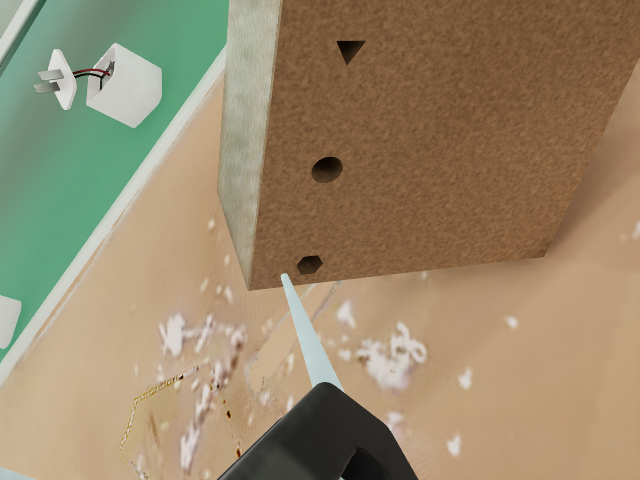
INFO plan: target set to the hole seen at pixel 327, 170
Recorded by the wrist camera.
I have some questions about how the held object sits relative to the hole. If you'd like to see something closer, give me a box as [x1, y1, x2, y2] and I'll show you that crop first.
[100, 130, 450, 480]
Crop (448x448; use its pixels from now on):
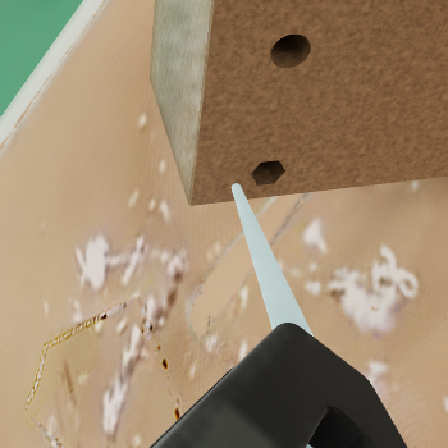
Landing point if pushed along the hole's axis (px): (213,126)
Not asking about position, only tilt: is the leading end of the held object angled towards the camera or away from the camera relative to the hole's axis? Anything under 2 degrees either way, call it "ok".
ok
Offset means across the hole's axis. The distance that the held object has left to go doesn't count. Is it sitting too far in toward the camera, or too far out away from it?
Too far out away from it
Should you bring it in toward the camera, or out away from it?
In toward the camera
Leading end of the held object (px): (235,186)
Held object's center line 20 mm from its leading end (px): (273,284)
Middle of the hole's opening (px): (290,51)
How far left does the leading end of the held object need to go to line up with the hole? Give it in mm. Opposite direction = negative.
-16.2
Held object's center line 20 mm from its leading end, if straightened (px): (272,286)
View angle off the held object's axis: 47 degrees
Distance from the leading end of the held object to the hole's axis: 18.4 mm
